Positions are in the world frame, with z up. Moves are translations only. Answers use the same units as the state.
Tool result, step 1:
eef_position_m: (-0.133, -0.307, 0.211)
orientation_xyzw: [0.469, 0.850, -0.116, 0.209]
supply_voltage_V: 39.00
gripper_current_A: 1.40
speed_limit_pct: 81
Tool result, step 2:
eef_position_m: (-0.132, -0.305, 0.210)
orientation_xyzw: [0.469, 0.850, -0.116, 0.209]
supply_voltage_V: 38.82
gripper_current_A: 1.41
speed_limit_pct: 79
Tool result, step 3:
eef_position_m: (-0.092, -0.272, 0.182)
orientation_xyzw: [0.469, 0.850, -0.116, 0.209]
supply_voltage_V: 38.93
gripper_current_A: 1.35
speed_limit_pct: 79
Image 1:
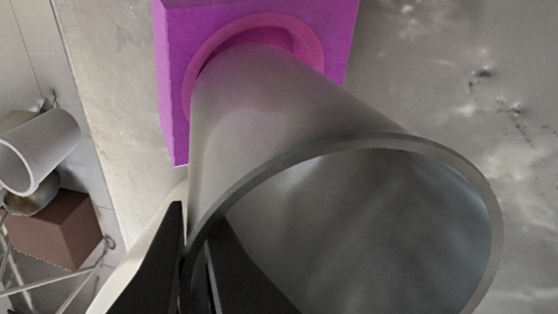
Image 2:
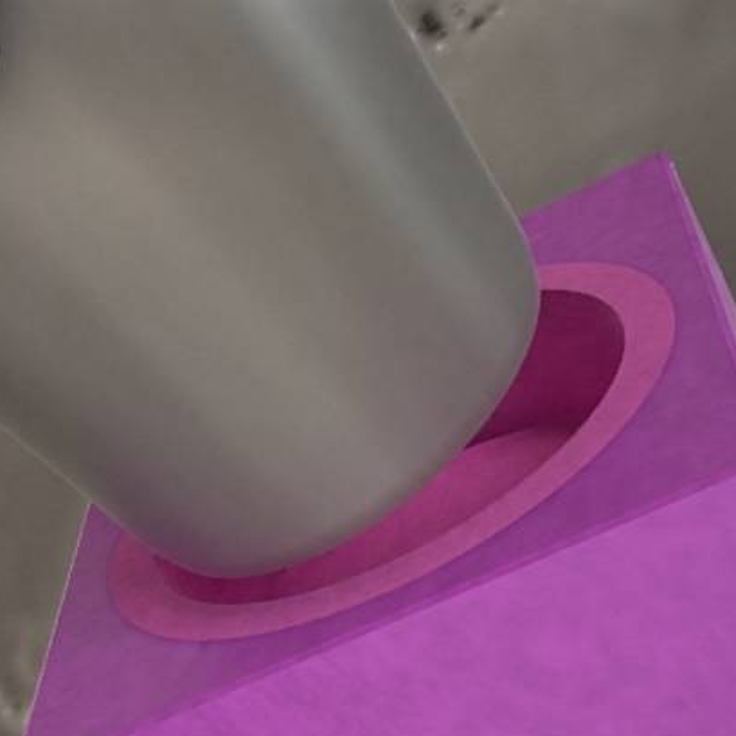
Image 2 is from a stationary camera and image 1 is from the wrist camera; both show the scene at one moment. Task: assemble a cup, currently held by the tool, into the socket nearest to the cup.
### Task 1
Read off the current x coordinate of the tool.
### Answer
-0.092

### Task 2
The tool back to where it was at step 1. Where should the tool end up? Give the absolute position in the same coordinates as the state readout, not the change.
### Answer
(-0.133, -0.307, 0.211)

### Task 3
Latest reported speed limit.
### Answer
79%
